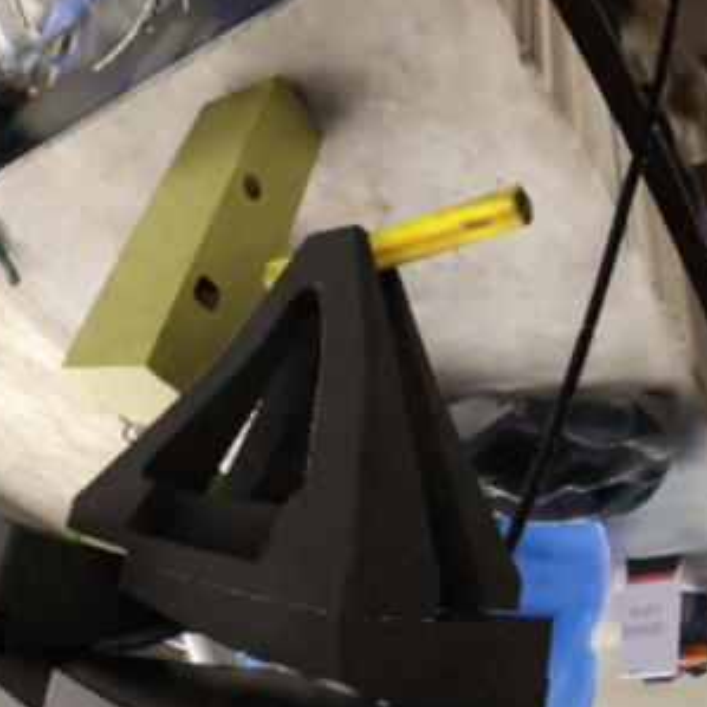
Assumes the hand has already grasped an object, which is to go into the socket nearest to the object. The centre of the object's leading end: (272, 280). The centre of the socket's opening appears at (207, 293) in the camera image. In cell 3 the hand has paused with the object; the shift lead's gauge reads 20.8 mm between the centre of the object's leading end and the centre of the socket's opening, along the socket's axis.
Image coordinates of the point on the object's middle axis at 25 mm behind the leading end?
(363, 255)
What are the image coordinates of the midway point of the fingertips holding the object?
(350, 240)
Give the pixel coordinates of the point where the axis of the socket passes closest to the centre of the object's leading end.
(272, 282)
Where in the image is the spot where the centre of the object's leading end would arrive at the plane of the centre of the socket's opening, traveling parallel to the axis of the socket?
(207, 291)
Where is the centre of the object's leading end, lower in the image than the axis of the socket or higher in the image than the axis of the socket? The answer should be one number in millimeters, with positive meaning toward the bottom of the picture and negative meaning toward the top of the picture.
-0.5
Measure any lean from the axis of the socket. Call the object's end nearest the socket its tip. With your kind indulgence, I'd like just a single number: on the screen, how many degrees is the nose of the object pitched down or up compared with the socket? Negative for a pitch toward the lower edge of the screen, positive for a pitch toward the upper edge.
-4°
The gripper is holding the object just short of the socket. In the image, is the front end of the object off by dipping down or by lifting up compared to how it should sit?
down
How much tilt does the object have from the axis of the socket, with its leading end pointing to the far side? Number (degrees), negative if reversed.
1
